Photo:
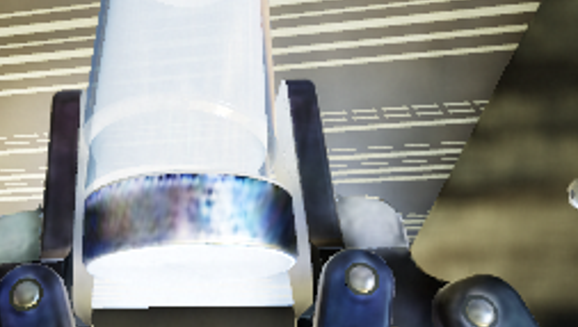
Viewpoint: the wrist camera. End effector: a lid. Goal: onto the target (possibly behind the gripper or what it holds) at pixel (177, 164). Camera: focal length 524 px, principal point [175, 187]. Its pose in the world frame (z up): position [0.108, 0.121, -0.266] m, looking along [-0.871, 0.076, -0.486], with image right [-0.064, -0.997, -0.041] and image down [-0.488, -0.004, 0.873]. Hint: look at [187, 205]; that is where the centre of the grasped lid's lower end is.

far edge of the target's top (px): [176, 208]
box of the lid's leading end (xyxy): [82, 168, 292, 231]
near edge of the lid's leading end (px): [191, 167]
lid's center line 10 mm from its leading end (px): [189, 251]
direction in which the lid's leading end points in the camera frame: [-0.03, -0.94, 0.33]
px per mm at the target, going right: 4.6
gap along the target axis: 9 mm
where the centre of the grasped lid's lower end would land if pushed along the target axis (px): [188, 171]
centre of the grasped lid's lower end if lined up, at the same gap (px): [176, 199]
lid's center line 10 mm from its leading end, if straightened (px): [186, 248]
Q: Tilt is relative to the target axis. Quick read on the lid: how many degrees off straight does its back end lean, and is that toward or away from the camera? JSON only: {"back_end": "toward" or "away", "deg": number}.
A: {"back_end": "away", "deg": 10}
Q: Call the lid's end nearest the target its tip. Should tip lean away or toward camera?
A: away
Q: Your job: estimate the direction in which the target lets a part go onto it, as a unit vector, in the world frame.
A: [0.00, 0.00, -1.00]
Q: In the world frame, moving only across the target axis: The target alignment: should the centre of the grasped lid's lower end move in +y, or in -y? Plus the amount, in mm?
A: +y, 2 mm
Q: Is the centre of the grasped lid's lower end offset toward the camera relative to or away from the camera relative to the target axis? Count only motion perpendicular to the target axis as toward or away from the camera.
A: away
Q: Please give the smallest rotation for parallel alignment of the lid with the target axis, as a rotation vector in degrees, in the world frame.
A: [-3, 10, 0]
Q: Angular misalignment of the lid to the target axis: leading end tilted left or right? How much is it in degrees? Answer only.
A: left, 4°
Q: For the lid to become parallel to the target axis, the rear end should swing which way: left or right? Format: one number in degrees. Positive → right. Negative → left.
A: -4
